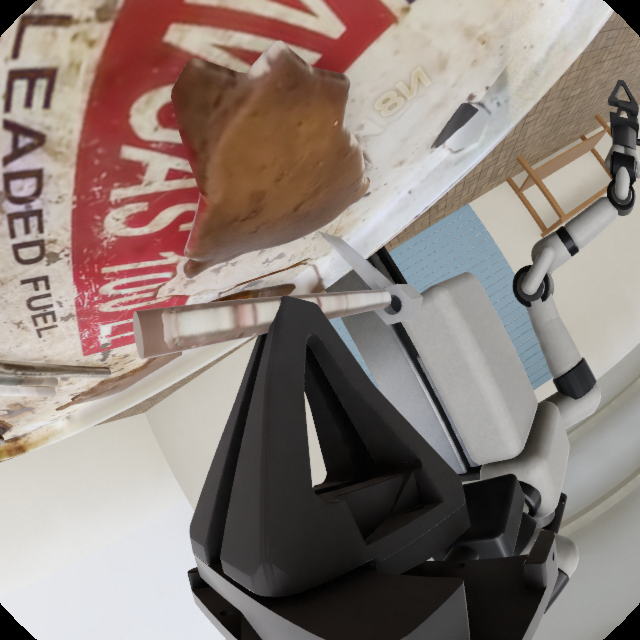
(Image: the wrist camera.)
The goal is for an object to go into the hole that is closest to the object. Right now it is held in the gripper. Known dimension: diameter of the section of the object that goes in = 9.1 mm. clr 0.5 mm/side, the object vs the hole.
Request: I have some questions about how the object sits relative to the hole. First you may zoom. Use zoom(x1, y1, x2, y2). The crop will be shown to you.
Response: zoom(340, 250, 440, 350)
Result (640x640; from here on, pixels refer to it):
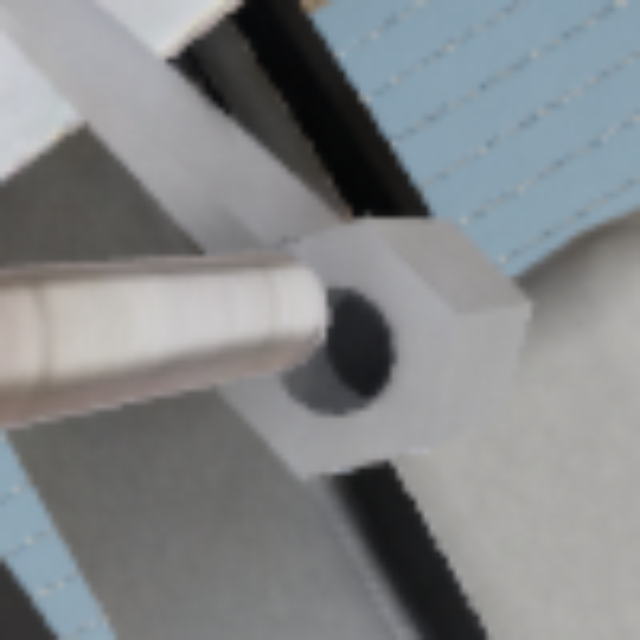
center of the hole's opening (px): (332, 350)
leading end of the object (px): (283, 310)
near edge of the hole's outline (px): (395, 341)
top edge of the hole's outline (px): (322, 285)
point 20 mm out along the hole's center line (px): (246, 368)
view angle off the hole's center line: 17°
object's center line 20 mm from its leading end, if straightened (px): (186, 322)
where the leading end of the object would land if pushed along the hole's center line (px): (301, 307)
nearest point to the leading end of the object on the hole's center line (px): (315, 354)

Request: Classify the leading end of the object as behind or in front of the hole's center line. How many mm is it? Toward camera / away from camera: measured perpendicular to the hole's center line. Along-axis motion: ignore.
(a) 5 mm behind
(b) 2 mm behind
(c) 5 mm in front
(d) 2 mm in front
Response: b

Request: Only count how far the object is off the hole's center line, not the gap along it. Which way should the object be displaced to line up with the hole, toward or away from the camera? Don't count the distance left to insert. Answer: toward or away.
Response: toward

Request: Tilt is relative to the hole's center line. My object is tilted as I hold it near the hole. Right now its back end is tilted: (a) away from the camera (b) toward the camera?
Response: a

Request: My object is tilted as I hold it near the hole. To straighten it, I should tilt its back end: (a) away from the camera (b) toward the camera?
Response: b
